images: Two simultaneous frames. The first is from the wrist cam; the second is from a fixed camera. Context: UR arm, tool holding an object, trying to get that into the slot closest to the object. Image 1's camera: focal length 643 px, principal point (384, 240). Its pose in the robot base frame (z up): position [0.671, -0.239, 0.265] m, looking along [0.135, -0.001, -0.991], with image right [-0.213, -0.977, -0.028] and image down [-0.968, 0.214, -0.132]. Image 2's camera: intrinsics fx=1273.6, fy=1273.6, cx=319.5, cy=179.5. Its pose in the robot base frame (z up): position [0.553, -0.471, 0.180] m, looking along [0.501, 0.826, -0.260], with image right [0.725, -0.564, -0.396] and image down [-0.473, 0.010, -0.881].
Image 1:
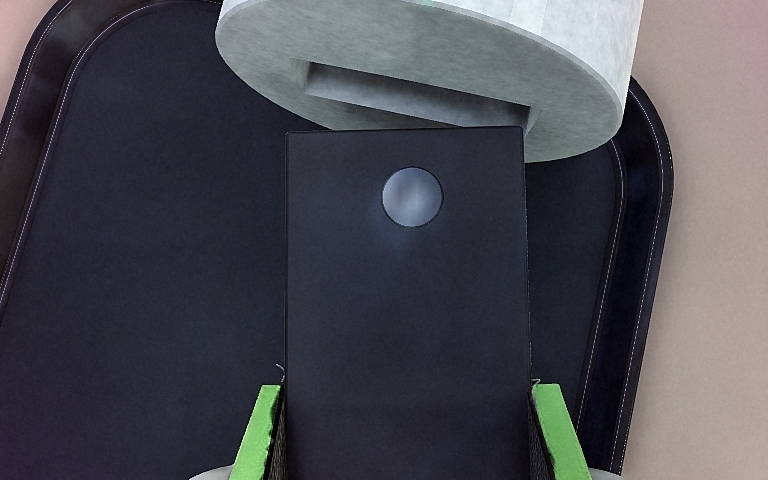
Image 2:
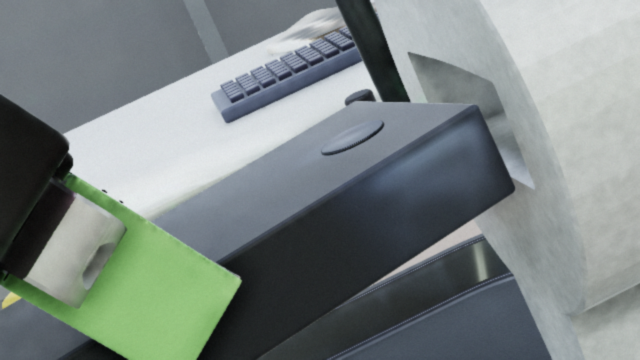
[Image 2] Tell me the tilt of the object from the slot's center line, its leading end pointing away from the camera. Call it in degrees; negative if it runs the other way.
12
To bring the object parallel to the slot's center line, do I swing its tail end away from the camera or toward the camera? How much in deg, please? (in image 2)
12° away
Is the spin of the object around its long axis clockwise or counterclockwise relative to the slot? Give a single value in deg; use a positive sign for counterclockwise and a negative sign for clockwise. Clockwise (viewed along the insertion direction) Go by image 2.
1
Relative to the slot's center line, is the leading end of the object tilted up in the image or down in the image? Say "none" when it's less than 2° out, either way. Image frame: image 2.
Up
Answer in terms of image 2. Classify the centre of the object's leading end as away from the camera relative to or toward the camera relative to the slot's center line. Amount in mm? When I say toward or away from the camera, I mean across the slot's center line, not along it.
1.1 mm away
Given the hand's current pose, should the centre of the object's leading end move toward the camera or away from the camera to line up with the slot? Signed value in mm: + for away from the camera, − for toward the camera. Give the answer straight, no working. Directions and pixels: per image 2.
-1.1
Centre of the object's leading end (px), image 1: (403, 138)
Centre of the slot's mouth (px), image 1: (413, 100)
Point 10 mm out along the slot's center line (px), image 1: (405, 137)
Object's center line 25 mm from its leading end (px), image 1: (405, 234)
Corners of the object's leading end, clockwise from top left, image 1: (284, 130), (524, 123), (511, 144), (299, 150)
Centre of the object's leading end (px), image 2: (430, 141)
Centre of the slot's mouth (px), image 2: (464, 112)
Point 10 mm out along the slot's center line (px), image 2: (424, 132)
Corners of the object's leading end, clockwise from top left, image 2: (355, 99), (479, 102), (519, 191), (391, 173)
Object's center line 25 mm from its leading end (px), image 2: (340, 197)
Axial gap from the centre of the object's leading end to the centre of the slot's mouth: 9.5 mm
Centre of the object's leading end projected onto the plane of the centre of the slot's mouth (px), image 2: (468, 123)
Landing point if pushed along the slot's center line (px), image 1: (411, 103)
